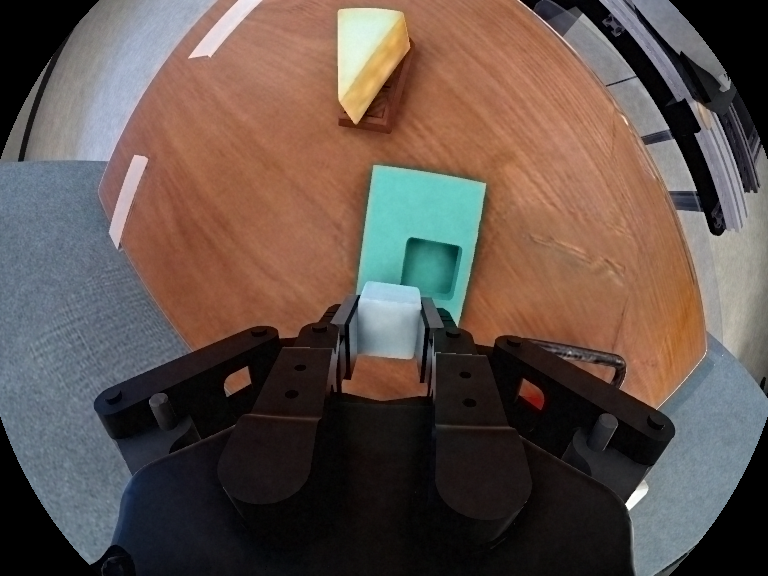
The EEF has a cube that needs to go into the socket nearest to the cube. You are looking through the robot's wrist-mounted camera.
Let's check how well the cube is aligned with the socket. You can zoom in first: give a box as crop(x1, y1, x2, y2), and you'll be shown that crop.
crop(300, 160, 510, 370)
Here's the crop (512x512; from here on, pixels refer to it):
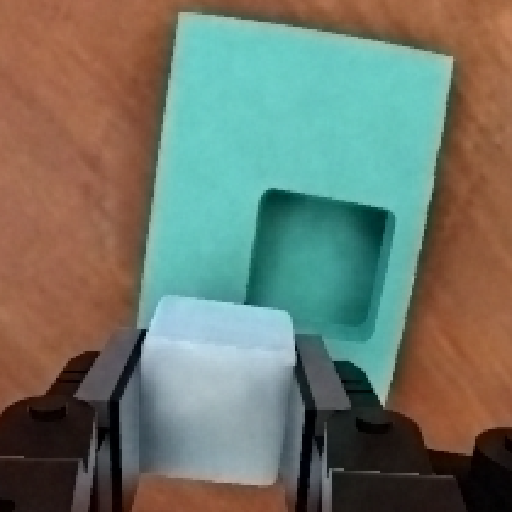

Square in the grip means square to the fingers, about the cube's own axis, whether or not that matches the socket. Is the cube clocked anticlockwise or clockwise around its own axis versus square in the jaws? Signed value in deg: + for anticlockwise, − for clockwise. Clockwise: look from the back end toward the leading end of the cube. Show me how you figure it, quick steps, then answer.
Across its leading end, its midline runs from (153, 358) to (282, 374)
Square in the fingers, that would run from (152, 364) to (283, 368)
So it's rolled about 5° clockwise
Final answer: -5

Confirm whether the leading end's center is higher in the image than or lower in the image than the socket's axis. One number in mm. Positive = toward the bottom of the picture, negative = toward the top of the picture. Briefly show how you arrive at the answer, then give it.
Leading end at (218, 366), socket at (317, 268)
Gap along the axis ≈ 23.9 mm
Pushed straight in, it lands at (228, 331)
Its miss has a component of 65.5 px toward the bottom of the picture
Scale that way ≈ 4.41 px/mm
Offset = 65.5 / 4.41 = 14.9 mm
Final answer: 14.9

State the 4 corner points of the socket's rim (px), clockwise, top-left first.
(261, 186), (398, 210), (370, 347), (238, 325)

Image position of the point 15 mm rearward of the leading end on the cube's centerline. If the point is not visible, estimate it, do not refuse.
(216, 398)

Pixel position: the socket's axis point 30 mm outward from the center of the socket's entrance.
(324, 301)

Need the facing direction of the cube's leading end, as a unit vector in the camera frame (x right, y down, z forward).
[0.04, -0.28, 0.96]

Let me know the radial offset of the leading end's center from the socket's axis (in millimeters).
24.4
